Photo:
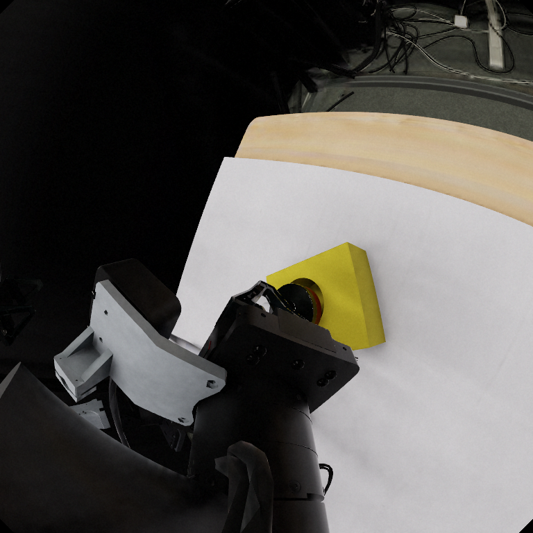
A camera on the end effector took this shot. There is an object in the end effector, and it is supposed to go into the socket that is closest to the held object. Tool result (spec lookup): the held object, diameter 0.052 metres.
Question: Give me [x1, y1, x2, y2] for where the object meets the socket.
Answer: [230, 250, 360, 380]
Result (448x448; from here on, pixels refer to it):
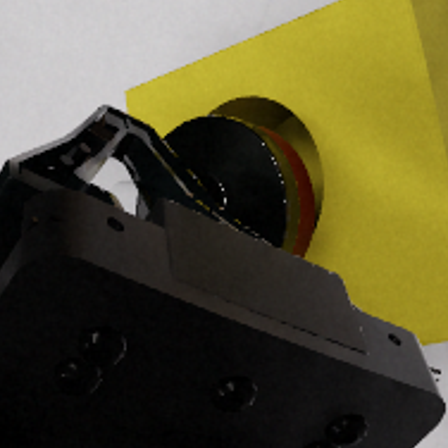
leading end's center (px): [241, 211]
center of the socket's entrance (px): [244, 188]
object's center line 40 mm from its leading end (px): [144, 211]
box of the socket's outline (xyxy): [175, 96, 323, 281]
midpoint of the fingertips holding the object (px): [81, 183]
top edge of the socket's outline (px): [248, 96]
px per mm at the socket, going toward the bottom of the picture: 3.5
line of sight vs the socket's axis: 38 deg
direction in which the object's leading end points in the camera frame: [0.69, 0.14, 0.71]
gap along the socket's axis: 1 mm
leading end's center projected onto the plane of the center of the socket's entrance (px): [242, 211]
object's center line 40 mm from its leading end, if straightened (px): [142, 209]
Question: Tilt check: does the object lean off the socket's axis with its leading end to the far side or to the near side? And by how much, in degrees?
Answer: far side, 1 deg
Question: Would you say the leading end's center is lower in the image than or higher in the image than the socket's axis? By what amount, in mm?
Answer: lower, 6 mm
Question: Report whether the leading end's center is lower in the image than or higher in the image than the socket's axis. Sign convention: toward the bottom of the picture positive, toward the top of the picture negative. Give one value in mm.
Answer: 6
